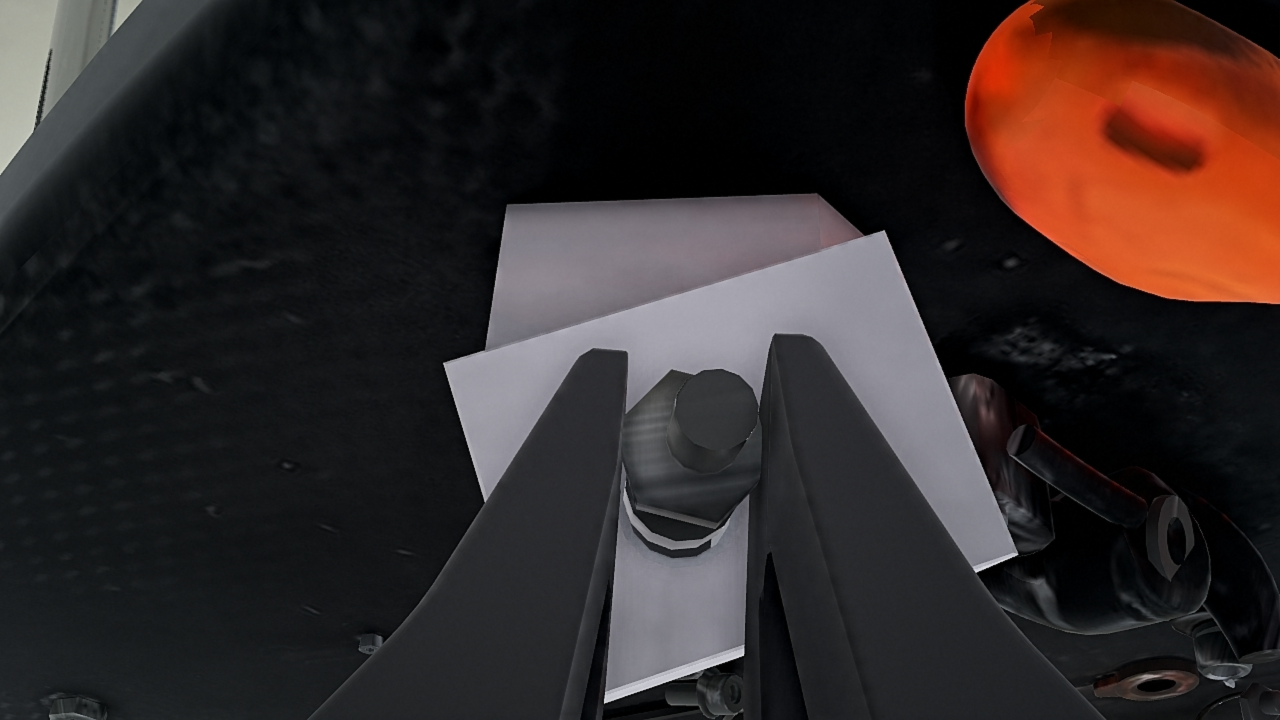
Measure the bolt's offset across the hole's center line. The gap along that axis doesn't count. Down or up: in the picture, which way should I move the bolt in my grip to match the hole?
up

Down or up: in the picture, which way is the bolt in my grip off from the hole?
down

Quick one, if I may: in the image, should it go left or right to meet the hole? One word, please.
right

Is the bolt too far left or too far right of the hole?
left

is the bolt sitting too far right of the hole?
no
